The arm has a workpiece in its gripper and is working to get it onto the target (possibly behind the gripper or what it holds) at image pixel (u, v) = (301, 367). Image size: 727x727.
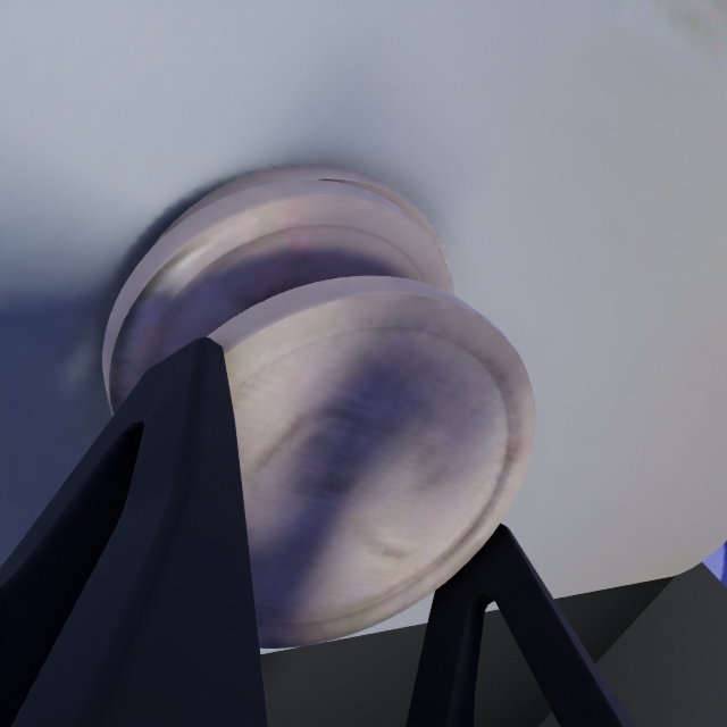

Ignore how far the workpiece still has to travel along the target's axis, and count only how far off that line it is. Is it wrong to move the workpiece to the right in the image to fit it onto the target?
No

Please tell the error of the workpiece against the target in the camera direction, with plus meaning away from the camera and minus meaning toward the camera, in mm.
+3.9 mm

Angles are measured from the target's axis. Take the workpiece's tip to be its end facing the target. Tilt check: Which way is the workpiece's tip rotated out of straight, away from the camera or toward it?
The tip is rotated 9° away from the camera.

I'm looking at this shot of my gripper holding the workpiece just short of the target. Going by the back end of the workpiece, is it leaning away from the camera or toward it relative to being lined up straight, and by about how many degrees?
Toward the camera, 9°

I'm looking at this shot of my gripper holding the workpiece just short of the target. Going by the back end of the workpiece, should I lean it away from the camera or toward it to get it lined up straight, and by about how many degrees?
Away from the camera, 9°
